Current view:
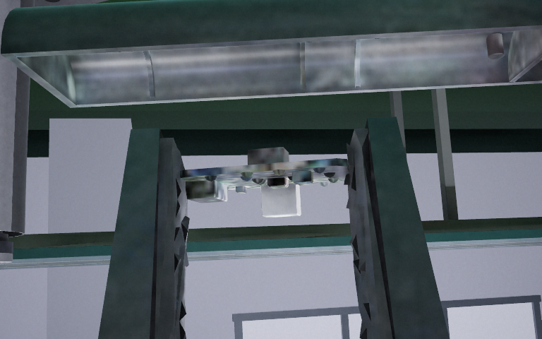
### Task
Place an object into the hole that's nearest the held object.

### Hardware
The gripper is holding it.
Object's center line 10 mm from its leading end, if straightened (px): [271, 211]
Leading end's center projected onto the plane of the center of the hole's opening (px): [264, 62]
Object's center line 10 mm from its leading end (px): [271, 211]

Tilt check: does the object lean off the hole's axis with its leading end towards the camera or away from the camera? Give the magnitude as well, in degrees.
Towards, 1 deg
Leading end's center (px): [268, 151]

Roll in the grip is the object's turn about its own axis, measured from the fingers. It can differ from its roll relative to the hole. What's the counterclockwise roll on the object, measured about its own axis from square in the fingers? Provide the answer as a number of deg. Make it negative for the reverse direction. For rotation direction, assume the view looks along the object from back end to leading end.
10

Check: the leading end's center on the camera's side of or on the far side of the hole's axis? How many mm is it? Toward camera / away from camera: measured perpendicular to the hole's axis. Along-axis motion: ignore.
Camera's side, 5 mm

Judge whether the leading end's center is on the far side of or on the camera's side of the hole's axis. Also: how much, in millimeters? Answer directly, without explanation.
Camera's side, 5 mm
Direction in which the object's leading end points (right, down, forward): [-0.05, -0.99, 0.15]
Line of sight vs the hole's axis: 71 deg

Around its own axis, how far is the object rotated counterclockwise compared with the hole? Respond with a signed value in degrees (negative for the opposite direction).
10

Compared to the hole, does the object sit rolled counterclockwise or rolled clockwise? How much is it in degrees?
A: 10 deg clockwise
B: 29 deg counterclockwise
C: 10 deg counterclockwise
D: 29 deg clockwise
C

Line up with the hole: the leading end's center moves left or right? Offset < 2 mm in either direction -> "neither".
Right

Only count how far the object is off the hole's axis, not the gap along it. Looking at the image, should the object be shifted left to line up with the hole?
No
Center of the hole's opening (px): [292, 71]
